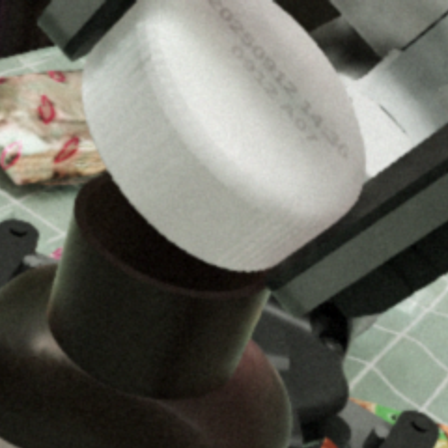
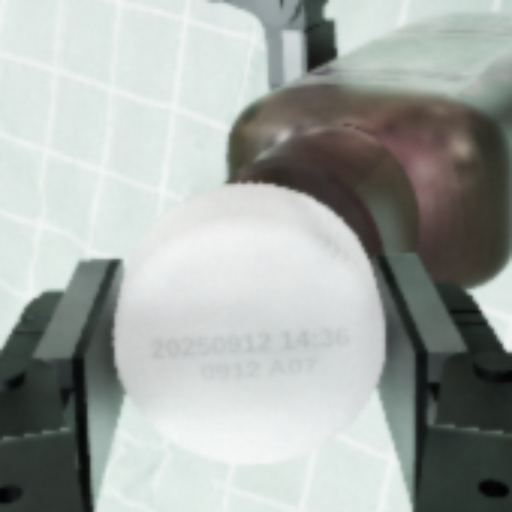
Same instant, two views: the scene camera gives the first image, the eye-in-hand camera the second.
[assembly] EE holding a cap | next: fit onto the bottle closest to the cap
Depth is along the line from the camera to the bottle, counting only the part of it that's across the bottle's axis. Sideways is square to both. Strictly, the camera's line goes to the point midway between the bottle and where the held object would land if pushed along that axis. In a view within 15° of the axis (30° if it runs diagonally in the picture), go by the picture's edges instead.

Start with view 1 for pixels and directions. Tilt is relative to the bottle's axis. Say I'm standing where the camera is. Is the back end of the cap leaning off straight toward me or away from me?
Toward
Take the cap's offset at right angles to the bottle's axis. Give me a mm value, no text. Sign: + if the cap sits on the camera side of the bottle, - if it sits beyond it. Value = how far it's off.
2.4
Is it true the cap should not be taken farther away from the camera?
No
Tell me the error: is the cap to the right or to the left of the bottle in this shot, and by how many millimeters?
To the left, 1.4 millimeters
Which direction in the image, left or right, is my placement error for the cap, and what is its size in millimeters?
Left, 1.4 mm
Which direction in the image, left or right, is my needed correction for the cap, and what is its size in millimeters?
Right, 1.4 mm
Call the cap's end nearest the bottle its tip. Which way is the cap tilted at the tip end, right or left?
Left
